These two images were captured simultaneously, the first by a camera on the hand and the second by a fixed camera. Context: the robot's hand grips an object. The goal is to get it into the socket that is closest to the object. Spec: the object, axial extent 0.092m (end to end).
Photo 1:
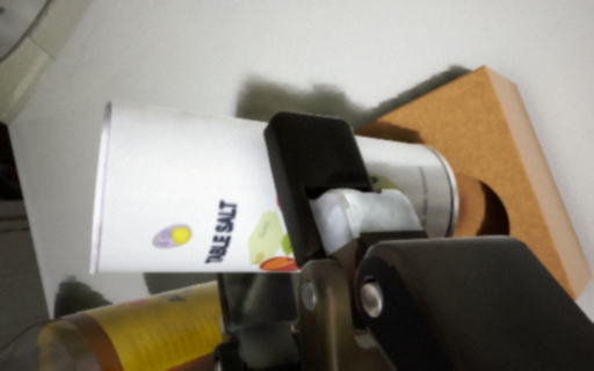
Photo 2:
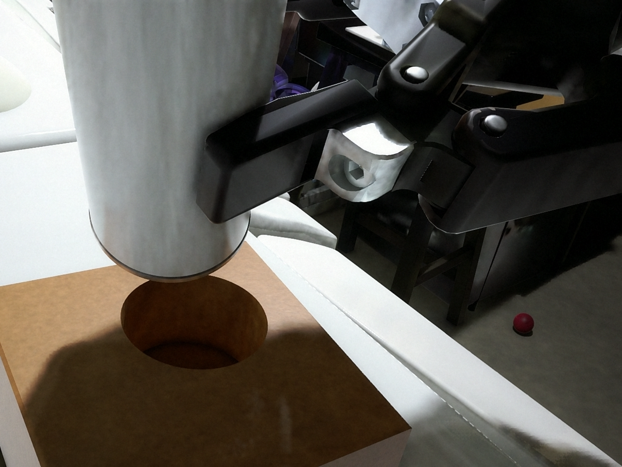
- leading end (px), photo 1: (411, 208)
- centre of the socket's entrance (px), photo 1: (449, 227)
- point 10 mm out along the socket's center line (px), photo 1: (439, 229)
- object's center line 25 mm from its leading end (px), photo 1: (343, 202)
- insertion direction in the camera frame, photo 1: [0.63, -0.02, 0.78]
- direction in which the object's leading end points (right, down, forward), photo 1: [0.91, 0.09, 0.42]
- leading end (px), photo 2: (171, 211)
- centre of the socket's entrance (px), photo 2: (195, 317)
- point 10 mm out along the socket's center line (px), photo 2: (198, 289)
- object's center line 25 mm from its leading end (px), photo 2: (170, 152)
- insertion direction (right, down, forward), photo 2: [-0.18, 0.84, 0.52]
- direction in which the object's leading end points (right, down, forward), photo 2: [-0.16, 0.51, 0.85]
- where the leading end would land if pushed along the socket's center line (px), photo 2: (162, 315)
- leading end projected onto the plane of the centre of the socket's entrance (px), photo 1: (450, 203)
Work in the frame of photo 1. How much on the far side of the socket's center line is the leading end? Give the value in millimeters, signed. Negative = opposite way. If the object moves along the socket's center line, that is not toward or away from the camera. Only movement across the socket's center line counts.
-2.7
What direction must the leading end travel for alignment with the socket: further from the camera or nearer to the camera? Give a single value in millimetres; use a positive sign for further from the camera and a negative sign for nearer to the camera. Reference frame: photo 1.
2.7
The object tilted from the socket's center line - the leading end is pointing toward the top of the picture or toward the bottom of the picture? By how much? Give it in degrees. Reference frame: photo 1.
11° down
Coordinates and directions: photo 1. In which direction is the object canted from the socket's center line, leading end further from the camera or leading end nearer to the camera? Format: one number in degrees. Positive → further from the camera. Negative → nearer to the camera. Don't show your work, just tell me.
-25
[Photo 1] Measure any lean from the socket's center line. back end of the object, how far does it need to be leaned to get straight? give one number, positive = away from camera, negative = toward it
-25°
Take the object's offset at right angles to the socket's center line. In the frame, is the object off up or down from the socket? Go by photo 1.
up
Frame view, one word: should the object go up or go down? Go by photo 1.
down
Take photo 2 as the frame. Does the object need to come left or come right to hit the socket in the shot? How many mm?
Right, 9.3 mm
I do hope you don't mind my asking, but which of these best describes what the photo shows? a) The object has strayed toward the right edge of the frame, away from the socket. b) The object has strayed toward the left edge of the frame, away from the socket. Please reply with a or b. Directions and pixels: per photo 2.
b
